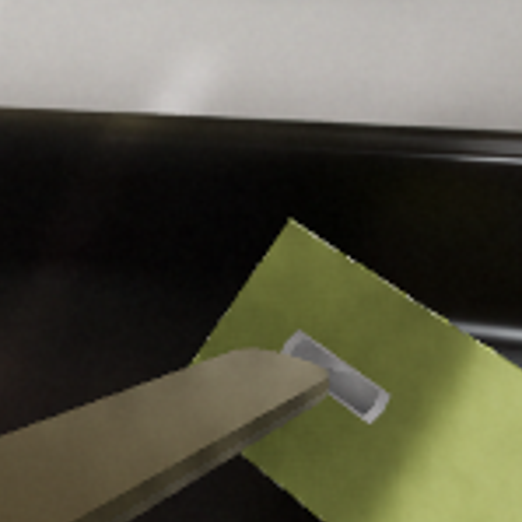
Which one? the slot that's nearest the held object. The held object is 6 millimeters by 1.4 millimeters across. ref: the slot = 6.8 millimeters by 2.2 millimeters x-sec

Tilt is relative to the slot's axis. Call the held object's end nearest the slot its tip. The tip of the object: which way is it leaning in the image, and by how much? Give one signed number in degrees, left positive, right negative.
-4°

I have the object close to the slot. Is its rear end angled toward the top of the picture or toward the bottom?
Bottom

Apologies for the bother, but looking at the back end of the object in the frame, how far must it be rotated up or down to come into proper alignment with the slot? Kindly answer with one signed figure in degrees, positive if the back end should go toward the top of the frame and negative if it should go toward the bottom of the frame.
+10°

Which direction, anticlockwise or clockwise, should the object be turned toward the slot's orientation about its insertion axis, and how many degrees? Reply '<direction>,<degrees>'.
clockwise,20

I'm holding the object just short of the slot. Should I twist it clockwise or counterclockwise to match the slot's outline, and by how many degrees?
Clockwise, 20 degrees.
